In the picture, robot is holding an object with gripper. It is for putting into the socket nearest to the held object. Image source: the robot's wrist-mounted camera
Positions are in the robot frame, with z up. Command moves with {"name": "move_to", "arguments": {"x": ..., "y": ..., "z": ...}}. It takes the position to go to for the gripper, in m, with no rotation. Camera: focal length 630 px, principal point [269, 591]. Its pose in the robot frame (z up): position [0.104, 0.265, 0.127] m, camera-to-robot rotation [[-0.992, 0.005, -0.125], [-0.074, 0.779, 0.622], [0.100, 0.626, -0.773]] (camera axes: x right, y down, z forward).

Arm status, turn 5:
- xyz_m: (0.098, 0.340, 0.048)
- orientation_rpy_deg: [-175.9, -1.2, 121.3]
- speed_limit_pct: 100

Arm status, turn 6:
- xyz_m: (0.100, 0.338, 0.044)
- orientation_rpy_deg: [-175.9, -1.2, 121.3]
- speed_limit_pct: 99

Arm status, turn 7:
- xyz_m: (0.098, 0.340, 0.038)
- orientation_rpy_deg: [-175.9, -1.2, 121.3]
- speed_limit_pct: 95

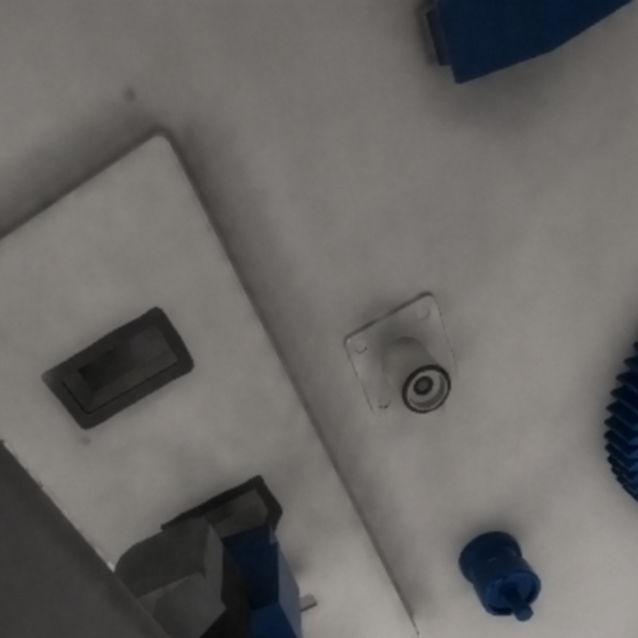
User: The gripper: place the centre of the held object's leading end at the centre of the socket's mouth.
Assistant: {"name": "move_to", "arguments": {"x": 0.100, "y": 0.337, "z": 0.033}}

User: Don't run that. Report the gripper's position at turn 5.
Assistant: (0.098, 0.340, 0.048)
